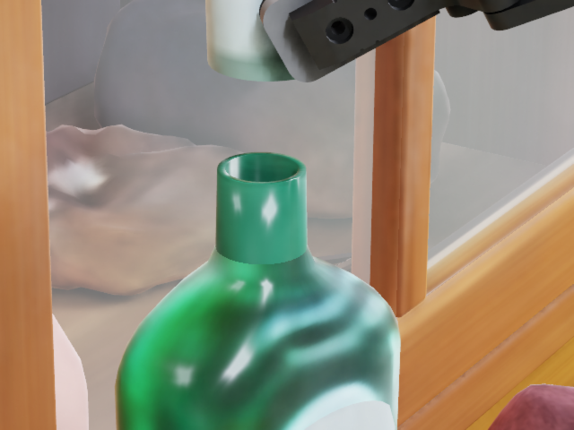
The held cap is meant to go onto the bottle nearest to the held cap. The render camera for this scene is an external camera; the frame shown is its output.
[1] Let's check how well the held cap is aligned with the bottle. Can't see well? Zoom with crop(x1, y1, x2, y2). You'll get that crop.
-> crop(120, 10, 340, 230)
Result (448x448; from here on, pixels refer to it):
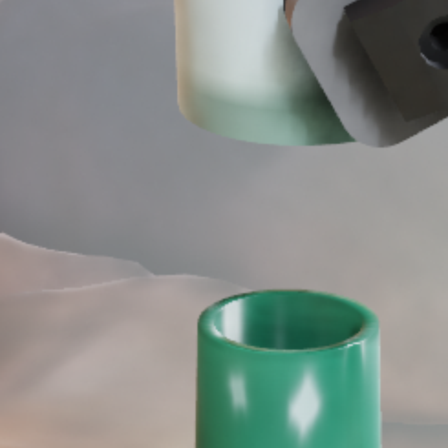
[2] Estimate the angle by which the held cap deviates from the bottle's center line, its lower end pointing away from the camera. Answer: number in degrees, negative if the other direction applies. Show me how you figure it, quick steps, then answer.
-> If it were straight, the held cap would be seen about 71° from end-on
It's seen about 70° from end-on
Its upper end leans 71 - 70 = 1° nearer to the camera, so its lower end points further from the camera
Answer: 1
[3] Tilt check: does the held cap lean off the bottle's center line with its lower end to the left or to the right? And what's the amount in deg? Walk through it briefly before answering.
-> Lower end at (308, 99)
10 mm back along its center line: (306, 19)
If it were straight, that would be at (308, 19)
The difference has a component of 2.1 px to the left
At about 8.48 px/mm, that's 2.1 / 8.48 = 0.2 mm
Its upper end leans asin(0.2 / 10) = 1° that way, so its lower end points to the right
Answer: 1° right
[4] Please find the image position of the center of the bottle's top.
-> (288, 322)
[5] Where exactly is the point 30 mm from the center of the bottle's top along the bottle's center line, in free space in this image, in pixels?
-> (289, 87)
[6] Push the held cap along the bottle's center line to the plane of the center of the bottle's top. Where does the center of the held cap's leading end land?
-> (307, 320)
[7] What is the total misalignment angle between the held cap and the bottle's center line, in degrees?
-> 2
